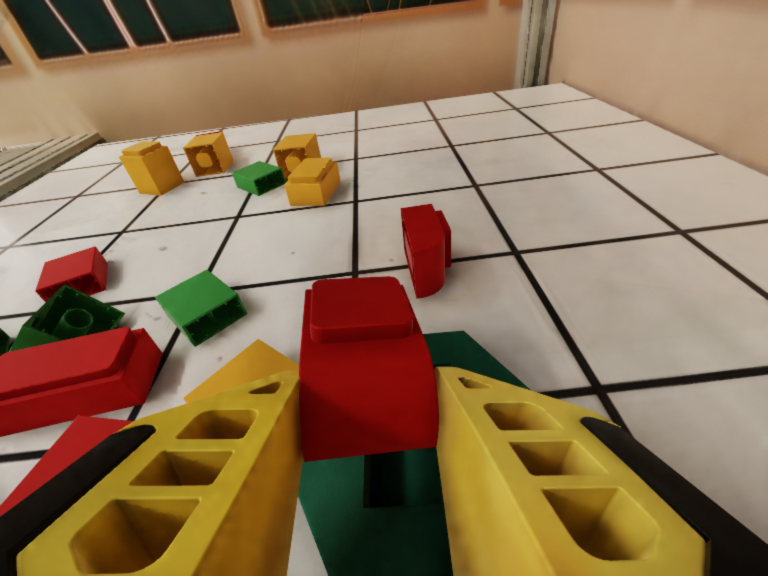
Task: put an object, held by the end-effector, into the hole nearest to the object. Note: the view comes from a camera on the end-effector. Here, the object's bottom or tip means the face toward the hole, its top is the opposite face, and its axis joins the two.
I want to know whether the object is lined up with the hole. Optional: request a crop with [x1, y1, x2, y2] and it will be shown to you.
[220, 166, 630, 576]
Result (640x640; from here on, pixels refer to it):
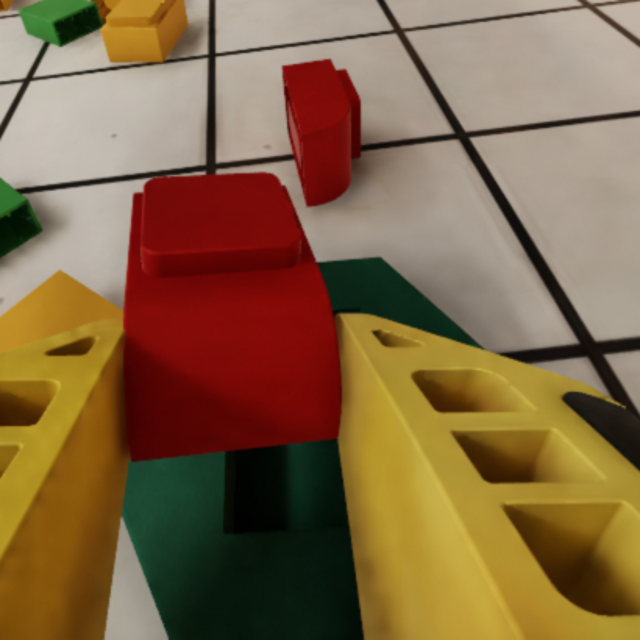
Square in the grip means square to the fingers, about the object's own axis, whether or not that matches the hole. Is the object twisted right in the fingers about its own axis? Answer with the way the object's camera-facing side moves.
Yes
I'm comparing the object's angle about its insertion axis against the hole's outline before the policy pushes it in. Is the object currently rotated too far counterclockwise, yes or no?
Yes.
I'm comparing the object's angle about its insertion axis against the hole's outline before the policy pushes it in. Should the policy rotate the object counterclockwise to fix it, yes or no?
No.
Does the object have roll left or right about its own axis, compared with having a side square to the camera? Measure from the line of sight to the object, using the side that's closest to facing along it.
Right
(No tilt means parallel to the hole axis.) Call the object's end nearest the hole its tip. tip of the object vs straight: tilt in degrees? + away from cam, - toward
-10°
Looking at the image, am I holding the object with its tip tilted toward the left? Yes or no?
Yes
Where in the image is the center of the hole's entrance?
(302, 404)
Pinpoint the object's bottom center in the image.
(222, 339)
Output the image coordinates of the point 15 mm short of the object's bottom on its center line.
(221, 274)
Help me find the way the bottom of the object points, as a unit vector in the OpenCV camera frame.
[-0.02, 0.88, 0.48]
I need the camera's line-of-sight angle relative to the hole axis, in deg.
30
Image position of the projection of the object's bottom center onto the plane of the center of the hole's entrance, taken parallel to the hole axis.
(240, 410)
